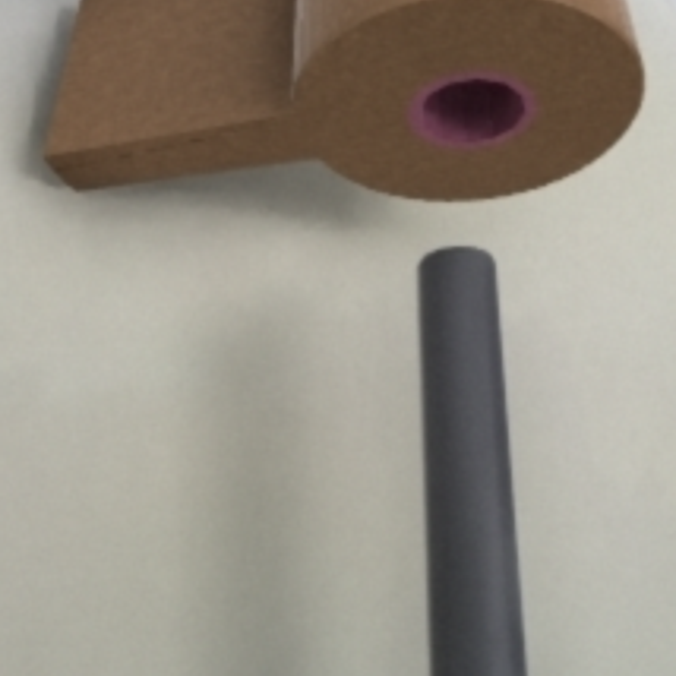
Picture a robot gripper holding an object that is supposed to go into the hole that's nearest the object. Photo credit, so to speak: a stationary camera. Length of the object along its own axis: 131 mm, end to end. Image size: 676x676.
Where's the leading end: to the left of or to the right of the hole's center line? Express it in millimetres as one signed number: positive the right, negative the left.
-4.1
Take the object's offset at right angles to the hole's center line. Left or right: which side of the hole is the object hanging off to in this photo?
left
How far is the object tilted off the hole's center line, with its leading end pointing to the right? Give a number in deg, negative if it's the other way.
1
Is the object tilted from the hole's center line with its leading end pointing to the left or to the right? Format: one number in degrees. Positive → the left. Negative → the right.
-1
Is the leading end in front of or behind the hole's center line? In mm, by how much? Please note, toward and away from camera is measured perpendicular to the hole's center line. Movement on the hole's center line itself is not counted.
behind, 6.2 mm
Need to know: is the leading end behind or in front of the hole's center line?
behind
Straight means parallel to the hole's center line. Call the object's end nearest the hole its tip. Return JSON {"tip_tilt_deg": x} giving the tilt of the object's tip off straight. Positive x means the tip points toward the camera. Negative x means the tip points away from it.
{"tip_tilt_deg": 7}
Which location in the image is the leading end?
(455, 256)
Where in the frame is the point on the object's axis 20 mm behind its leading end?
(464, 405)
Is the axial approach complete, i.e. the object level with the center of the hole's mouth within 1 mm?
no
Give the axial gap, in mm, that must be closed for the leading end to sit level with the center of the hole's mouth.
19.8 mm
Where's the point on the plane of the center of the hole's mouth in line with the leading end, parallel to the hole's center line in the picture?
(446, 138)
